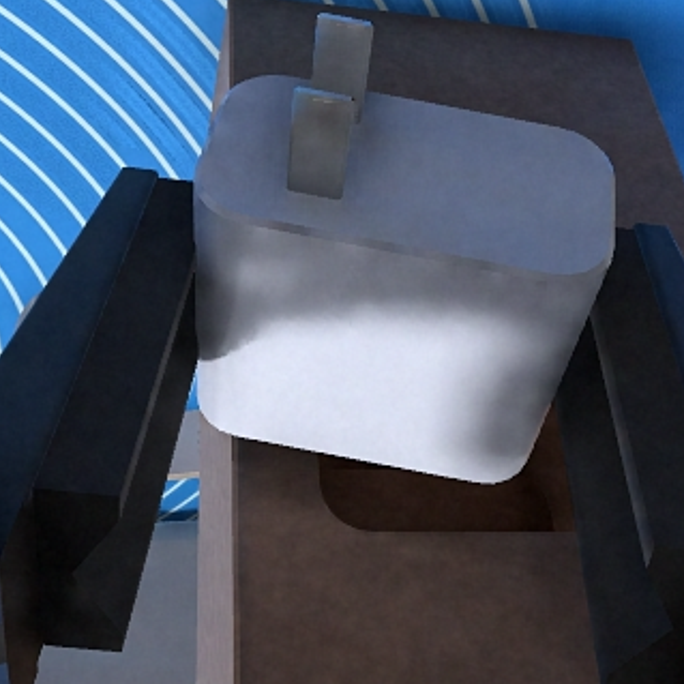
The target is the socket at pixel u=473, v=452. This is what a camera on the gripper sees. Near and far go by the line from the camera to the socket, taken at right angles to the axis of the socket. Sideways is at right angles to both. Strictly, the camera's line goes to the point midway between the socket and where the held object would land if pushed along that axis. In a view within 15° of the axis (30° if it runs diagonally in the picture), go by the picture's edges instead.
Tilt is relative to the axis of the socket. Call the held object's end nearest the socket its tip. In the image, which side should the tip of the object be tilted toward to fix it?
Left
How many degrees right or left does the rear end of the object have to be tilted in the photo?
6° right.
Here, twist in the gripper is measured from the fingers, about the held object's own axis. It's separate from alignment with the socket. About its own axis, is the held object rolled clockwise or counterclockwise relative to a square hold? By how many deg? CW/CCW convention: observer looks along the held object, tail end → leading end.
clockwise, 5 degrees
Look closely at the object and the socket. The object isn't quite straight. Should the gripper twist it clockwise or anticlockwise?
anticlockwise
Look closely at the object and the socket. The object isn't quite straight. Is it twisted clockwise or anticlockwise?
clockwise
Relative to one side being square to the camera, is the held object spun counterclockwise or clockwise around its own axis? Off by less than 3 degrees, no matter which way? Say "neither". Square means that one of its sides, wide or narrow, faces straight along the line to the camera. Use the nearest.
neither
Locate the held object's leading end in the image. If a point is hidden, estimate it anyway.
(370, 384)
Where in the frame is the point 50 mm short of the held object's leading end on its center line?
(417, 138)
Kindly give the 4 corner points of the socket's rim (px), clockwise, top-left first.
(312, 375), (600, 385), (639, 531), (322, 531)
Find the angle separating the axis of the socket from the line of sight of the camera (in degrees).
34 degrees
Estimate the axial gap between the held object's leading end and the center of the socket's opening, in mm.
11.0 mm
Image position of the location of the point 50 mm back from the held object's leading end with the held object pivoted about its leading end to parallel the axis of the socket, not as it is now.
(463, 147)
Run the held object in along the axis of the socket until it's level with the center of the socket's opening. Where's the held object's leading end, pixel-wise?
(355, 423)
